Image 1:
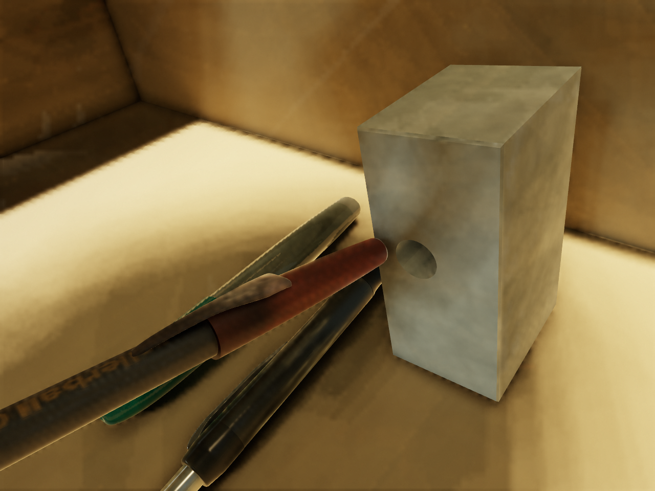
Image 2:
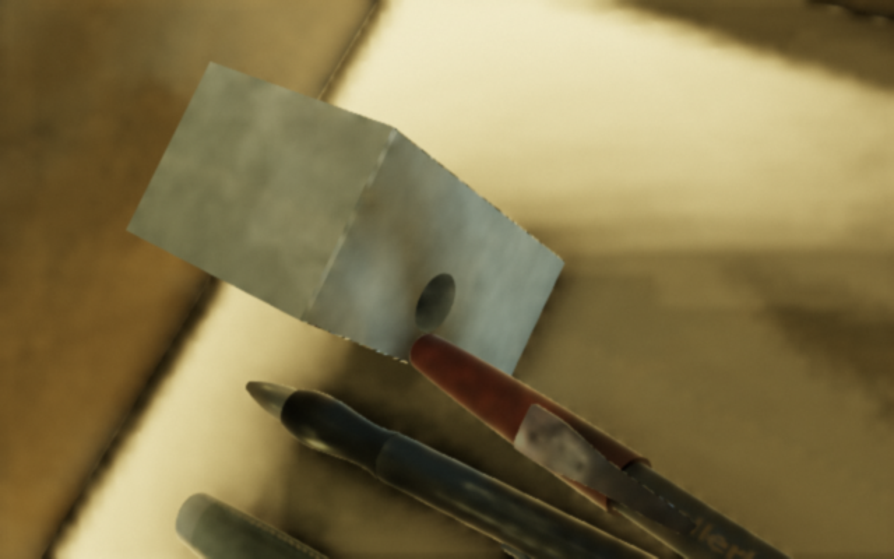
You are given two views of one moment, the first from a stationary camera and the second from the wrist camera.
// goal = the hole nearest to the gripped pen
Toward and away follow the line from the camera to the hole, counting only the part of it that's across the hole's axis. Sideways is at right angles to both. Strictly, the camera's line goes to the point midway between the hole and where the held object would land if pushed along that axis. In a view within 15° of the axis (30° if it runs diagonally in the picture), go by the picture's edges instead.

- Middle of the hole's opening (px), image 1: [415, 259]
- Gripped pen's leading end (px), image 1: [377, 250]
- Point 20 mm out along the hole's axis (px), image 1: [374, 303]
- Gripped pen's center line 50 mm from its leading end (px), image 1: [228, 325]
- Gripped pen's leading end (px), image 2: [423, 349]
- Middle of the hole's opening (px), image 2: [435, 303]
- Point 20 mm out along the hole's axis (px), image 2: [515, 339]
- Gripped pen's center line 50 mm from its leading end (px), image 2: [605, 470]
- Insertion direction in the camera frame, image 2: [-0.78, -0.35, 0.52]
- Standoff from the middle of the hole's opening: 3.9 mm
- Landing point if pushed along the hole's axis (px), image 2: [408, 342]
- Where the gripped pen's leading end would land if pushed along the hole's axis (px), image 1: [385, 242]
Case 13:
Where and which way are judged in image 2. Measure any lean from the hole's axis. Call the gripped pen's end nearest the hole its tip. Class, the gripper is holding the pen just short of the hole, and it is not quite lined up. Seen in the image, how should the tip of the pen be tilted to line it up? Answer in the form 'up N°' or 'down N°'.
down 4.8°
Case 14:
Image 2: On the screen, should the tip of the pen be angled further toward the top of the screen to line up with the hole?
No
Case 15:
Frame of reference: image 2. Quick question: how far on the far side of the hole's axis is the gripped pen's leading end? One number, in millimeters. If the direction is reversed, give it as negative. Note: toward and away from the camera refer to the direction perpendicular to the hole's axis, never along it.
-2.9
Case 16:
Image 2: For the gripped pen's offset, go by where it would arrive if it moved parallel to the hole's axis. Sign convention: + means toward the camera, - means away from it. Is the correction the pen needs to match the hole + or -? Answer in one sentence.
The correction is -.
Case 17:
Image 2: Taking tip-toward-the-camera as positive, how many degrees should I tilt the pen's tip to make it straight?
12.8 degrees
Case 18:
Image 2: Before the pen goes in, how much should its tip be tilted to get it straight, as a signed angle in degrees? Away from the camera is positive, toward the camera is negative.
-12.8°
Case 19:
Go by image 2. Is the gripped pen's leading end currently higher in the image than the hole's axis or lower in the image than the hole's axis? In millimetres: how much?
Lower, 9.6 mm
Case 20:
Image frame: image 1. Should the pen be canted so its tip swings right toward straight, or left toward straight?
Left
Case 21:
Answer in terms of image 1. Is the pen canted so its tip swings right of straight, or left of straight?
Right
